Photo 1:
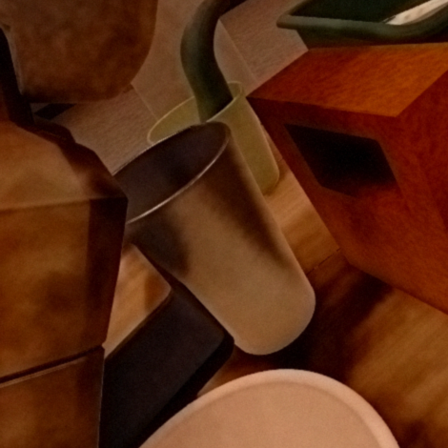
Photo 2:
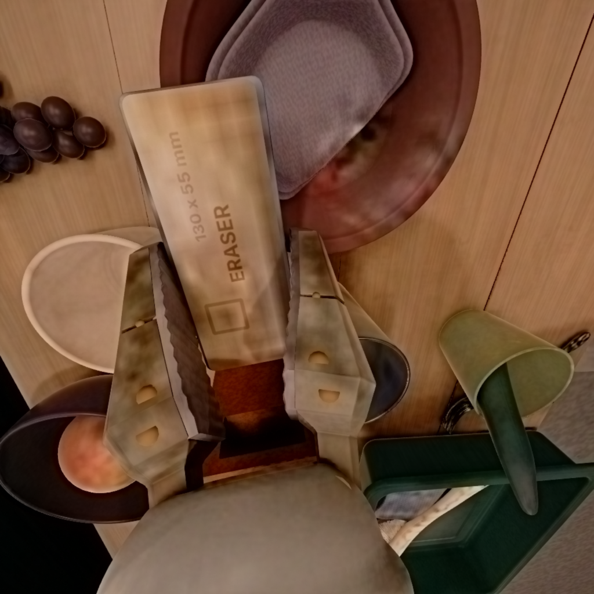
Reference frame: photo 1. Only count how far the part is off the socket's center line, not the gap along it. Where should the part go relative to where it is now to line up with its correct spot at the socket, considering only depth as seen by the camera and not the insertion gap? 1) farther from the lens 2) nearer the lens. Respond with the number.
2

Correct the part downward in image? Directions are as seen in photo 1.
Yes

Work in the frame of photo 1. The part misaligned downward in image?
No

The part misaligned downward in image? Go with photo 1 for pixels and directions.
No

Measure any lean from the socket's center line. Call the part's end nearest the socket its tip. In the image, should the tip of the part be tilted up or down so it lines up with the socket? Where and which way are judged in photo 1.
down

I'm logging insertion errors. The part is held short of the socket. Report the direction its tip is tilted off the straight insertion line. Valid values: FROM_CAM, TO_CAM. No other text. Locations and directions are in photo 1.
TO_CAM
